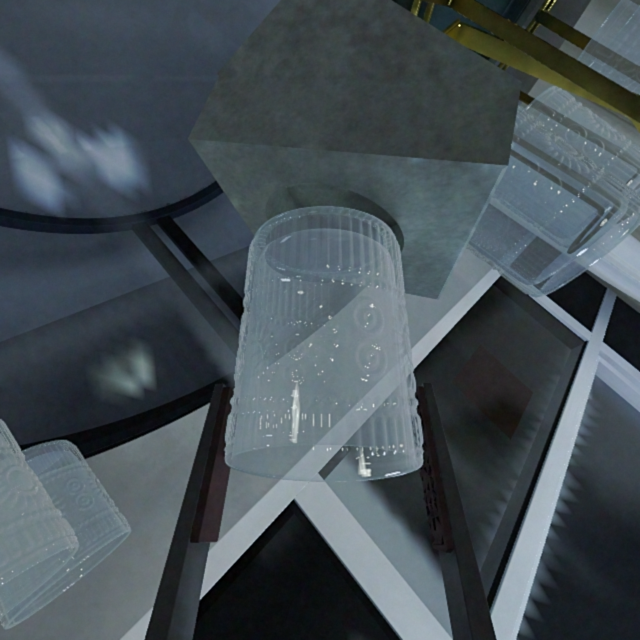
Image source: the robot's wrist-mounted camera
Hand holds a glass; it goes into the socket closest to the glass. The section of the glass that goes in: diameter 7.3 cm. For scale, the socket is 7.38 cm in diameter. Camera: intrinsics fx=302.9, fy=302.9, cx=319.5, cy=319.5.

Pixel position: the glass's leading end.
[324, 246]
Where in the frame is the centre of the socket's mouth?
[332, 234]
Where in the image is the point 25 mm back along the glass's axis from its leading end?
[324, 294]
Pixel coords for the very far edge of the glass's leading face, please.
[316, 274]
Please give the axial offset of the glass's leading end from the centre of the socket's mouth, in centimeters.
1.23
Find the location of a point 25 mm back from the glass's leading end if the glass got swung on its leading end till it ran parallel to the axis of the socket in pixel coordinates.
[309, 292]
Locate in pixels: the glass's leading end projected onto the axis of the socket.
[326, 254]
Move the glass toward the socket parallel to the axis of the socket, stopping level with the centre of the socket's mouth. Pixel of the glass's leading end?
[331, 225]
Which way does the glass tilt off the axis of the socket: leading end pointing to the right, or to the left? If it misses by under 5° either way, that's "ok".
left
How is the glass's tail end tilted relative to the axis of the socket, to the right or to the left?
right
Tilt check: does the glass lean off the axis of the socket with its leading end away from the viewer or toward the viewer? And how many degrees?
2° away
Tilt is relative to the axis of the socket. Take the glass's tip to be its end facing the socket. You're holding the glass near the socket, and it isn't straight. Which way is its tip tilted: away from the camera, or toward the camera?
away
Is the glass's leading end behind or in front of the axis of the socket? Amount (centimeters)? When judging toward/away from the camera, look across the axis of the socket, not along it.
0.73 cm in front
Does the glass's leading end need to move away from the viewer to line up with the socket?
yes
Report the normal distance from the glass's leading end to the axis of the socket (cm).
0.76
